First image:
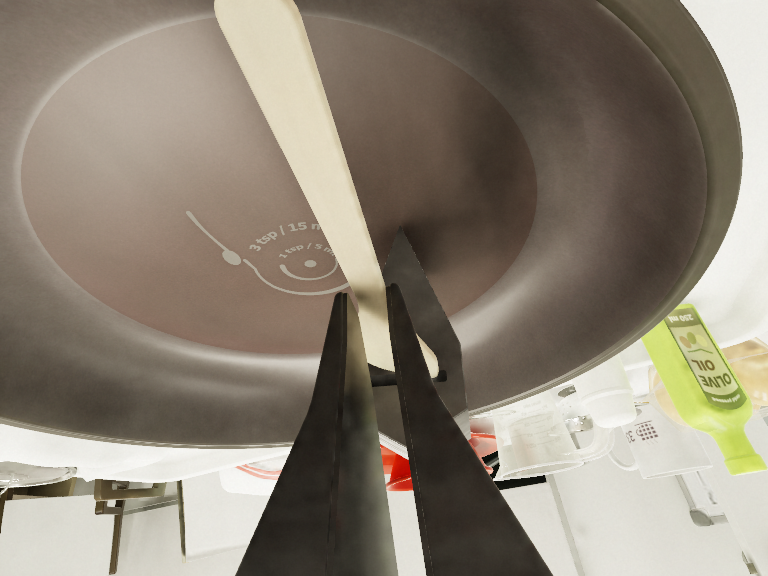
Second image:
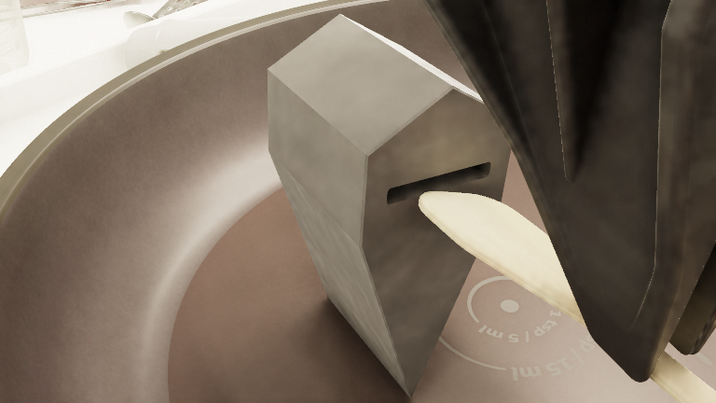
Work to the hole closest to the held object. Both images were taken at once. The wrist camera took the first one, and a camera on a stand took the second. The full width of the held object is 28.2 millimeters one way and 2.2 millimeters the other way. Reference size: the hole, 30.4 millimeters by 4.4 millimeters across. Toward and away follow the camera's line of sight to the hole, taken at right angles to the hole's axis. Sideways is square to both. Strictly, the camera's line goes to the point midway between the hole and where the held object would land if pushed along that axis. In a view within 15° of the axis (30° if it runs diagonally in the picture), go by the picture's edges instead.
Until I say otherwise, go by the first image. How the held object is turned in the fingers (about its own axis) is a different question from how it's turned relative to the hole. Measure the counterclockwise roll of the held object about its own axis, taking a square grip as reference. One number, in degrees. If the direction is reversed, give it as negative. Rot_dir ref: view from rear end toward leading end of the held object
-22

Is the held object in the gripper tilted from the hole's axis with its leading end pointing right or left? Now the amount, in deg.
1° left

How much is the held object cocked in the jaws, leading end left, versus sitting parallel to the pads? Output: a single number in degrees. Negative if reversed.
1

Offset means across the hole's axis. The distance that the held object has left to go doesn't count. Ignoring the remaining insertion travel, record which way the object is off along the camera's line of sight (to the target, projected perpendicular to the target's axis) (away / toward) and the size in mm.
Away, 2.0 mm

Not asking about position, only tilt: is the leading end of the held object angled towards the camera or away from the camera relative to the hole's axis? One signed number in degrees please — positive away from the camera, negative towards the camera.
2

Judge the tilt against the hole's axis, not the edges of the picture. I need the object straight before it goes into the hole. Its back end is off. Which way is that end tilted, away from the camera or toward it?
Toward the camera.

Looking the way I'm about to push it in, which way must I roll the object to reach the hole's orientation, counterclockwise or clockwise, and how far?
Counterclockwise, 17°.
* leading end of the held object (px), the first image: (402, 370)
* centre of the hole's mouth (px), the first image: (405, 378)
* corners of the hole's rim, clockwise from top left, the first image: (366, 376), (446, 369), (447, 381), (366, 387)
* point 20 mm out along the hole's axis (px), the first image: (396, 359)
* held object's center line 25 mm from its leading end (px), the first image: (392, 346)
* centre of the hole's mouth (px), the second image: (440, 182)
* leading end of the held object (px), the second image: (451, 195)
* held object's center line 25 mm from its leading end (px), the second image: (518, 250)
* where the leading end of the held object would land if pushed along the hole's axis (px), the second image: (442, 188)
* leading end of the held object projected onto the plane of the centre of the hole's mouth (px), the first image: (403, 374)

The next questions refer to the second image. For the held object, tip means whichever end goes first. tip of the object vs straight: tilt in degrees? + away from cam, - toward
+3°

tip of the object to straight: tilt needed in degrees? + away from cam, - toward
-3°
